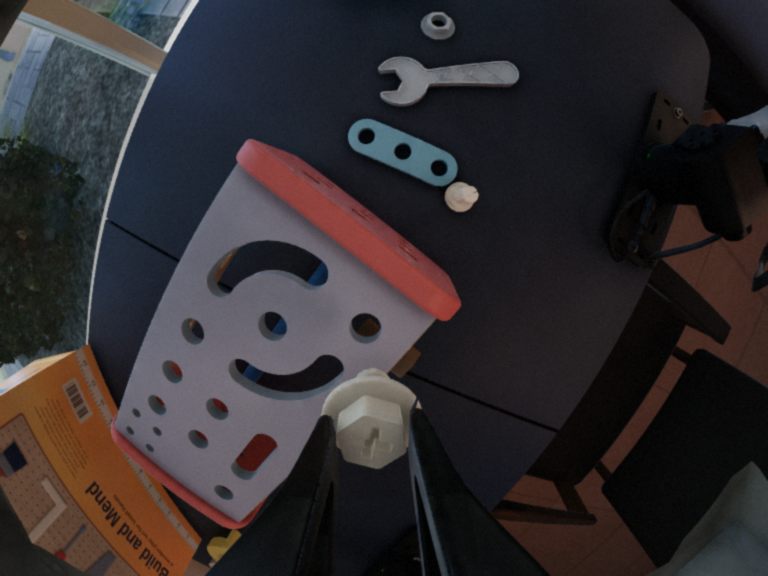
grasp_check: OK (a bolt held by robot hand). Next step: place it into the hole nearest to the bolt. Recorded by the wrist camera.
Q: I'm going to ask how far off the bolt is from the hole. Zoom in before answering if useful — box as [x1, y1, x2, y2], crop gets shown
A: [270, 310, 460, 500]
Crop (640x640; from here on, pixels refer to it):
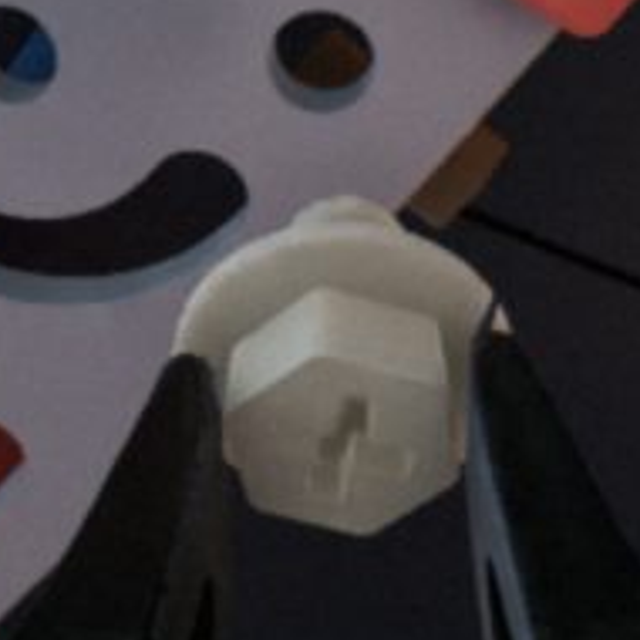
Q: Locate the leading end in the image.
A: (342, 240)
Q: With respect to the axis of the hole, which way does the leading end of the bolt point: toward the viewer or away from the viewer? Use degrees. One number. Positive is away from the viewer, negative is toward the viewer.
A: -1
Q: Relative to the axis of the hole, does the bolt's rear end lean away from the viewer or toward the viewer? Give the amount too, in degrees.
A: away, 1°
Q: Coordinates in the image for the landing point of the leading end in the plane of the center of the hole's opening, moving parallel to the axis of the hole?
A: (359, 126)
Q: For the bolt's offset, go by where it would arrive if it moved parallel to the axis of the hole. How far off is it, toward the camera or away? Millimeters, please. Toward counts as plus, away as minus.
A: -8.4 mm
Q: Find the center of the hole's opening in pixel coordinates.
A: (320, 63)
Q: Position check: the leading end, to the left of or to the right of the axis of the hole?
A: right
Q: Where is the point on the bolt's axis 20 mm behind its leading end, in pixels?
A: (340, 338)
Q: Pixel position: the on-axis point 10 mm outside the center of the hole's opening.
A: (313, 87)
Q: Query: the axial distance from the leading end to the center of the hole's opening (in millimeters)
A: 35.0 mm
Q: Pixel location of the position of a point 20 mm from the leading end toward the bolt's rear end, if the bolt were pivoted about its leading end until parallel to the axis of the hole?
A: (329, 333)
